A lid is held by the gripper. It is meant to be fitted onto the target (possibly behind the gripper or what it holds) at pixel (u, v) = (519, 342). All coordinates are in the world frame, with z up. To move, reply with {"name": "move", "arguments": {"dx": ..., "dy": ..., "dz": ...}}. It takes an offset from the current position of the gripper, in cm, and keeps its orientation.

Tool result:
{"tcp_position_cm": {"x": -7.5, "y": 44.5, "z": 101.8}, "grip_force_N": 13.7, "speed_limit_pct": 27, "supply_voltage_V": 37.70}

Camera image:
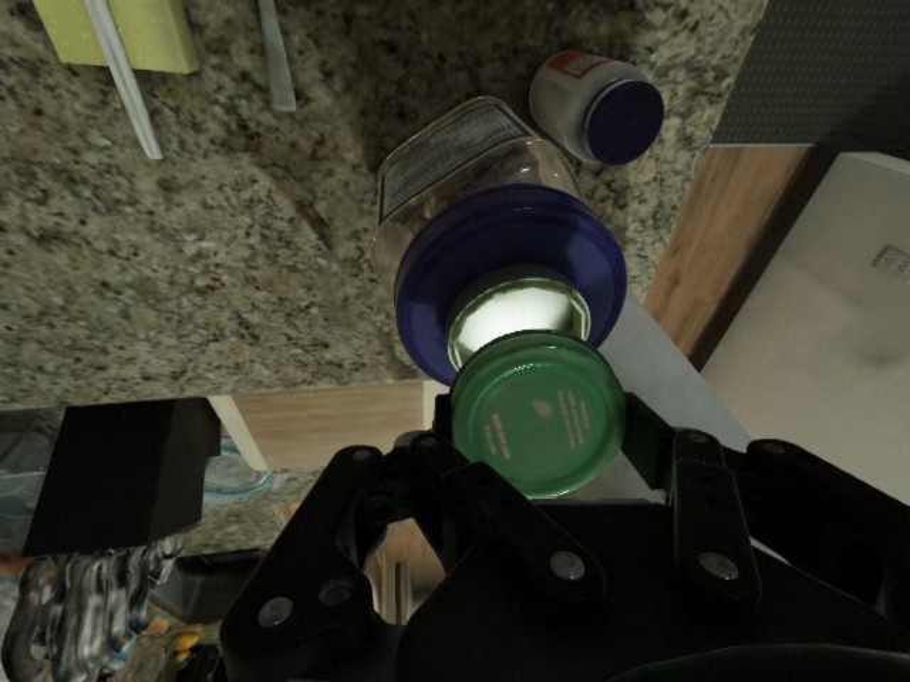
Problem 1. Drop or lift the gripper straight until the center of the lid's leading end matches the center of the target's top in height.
{"name": "move", "arguments": {"dx": 0.0, "dy": 0.0, "dz": -3.1}}
